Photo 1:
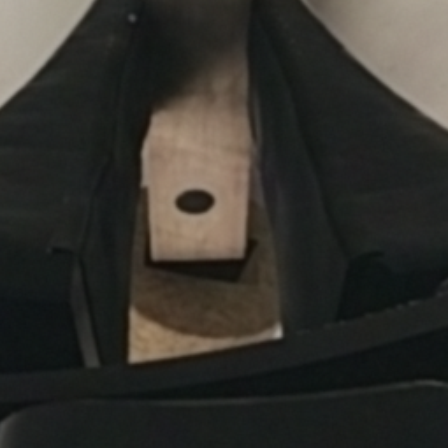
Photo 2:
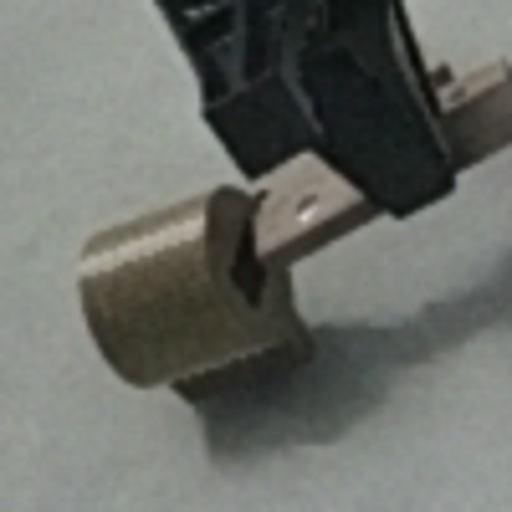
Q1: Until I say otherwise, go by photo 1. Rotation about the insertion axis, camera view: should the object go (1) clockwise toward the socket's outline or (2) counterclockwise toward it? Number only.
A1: 1
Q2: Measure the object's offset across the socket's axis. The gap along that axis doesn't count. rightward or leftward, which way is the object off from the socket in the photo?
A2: leftward
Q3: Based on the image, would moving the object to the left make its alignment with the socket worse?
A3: Yes
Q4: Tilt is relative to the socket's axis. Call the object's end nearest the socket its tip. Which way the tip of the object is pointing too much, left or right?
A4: It points too much to the right.
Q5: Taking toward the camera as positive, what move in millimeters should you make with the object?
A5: -2.9 mm
